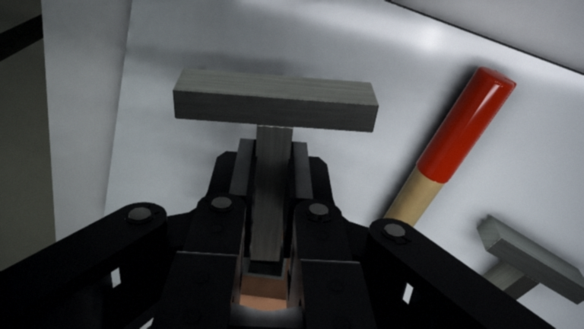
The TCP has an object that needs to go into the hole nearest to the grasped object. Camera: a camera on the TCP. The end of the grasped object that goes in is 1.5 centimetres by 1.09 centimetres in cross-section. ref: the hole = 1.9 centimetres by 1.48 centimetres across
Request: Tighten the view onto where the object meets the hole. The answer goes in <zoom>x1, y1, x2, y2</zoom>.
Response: <zoom>180, 109, 400, 329</zoom>
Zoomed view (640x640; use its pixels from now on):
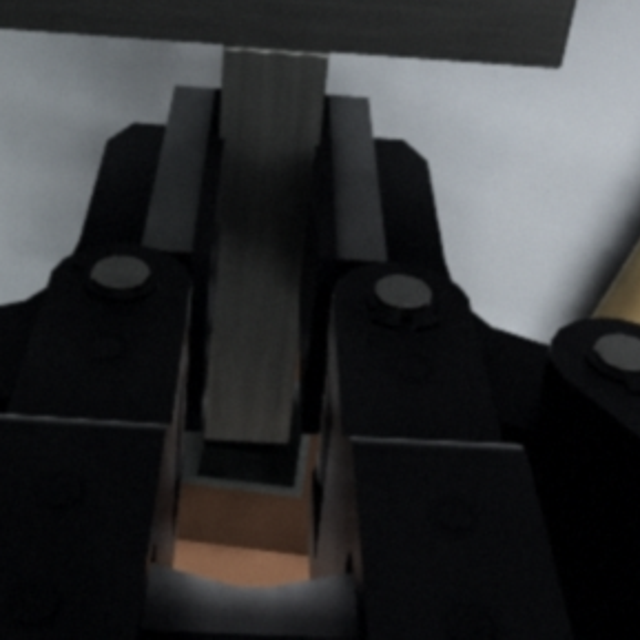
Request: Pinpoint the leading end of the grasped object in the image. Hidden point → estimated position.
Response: [248, 400]
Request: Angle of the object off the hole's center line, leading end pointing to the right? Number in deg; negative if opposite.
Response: -1
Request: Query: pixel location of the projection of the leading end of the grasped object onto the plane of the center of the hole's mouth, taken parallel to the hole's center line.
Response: [246, 431]
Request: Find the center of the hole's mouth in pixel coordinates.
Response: [247, 430]
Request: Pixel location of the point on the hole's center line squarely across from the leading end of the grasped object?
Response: [249, 399]
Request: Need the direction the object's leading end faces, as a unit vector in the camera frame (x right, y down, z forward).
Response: [-0.09, 0.80, 0.59]
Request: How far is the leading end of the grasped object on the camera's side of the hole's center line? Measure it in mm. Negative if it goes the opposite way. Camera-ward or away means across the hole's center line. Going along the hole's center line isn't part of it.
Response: 0.2
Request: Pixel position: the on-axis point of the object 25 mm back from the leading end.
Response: [259, 258]
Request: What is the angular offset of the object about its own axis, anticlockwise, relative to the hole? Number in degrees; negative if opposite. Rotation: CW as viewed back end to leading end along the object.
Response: 6
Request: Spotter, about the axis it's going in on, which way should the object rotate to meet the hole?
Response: Clockwise
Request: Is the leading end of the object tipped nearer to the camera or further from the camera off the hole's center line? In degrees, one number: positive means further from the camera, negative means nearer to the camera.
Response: 4
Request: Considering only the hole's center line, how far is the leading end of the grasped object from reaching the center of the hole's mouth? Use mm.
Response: 5.6 mm
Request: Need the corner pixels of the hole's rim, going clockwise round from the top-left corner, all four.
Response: [206, 377], [308, 389], [293, 487], [181, 473]
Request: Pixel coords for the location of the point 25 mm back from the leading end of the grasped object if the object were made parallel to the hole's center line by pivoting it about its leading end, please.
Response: [258, 249]
